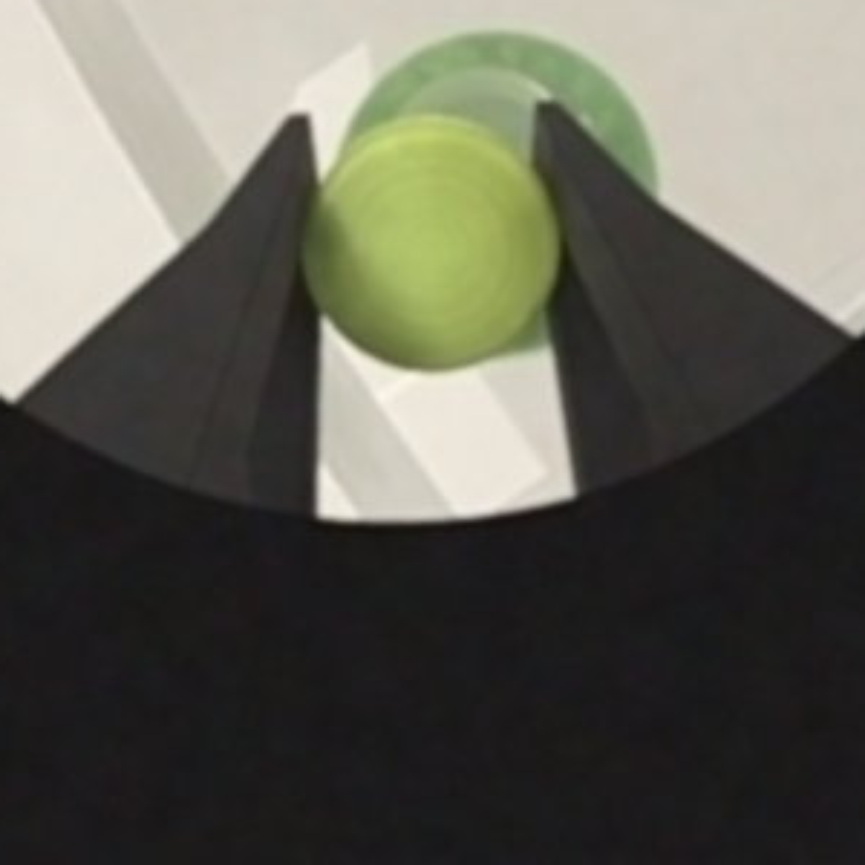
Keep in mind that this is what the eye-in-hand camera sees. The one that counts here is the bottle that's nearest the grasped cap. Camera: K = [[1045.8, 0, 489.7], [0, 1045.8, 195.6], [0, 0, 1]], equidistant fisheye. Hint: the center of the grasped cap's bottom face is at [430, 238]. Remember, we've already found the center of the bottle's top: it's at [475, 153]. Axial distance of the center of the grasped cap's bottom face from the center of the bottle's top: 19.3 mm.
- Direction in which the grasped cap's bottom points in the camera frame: [-0.06, -0.08, 0.99]
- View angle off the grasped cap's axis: 6.8 degrees
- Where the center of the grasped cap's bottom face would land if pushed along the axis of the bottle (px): [447, 247]
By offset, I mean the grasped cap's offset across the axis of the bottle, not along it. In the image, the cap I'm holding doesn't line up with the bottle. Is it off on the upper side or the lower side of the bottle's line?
lower
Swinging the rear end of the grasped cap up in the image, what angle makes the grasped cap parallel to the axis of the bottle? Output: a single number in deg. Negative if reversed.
10.9
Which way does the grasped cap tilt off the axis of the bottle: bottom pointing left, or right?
Left
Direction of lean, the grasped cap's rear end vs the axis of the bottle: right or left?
Right
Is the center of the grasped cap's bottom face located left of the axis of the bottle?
Yes
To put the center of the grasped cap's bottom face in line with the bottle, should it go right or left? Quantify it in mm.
4 mm right
